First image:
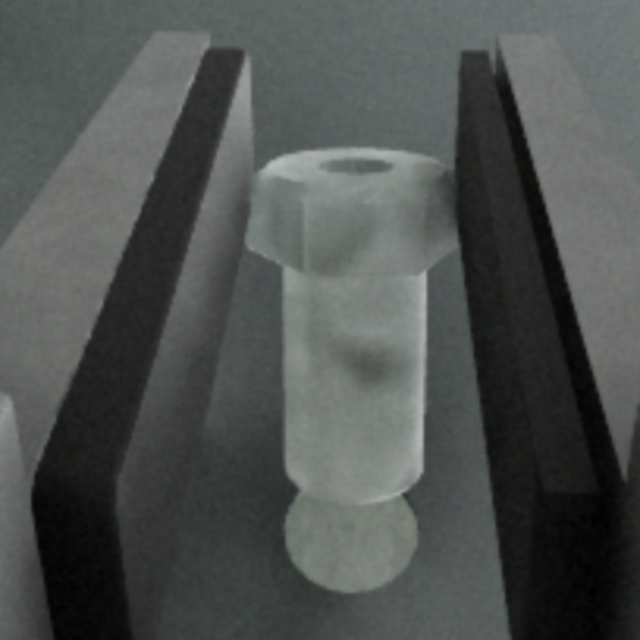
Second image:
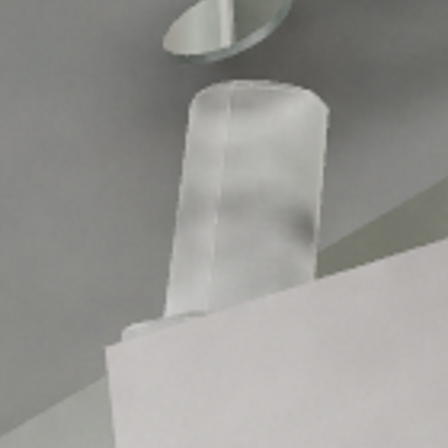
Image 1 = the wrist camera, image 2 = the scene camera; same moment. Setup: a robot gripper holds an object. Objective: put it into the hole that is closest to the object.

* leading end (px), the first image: (353, 472)
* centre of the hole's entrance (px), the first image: (351, 528)
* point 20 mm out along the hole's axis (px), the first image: (347, 382)
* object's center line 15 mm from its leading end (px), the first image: (355, 293)
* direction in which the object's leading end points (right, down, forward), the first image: [-0.01, 0.98, 0.20]
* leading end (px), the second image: (261, 100)
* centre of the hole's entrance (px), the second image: (228, 22)
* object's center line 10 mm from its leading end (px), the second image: (248, 220)
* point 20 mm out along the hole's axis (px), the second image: (325, 223)
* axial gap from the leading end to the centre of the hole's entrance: 8 mm
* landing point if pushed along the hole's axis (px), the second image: (223, 23)
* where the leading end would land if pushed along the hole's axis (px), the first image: (355, 525)
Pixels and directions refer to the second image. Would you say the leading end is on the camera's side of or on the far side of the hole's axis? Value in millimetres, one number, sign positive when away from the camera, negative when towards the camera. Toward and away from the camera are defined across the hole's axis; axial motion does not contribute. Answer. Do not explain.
0
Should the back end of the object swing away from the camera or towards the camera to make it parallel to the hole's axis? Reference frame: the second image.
towards
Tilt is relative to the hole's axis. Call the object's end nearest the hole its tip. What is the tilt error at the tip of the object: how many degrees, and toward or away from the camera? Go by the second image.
4° toward the camera
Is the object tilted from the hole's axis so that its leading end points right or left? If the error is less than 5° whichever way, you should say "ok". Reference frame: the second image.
right
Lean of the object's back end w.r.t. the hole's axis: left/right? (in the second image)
left
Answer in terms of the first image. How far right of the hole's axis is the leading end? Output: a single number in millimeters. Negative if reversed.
0
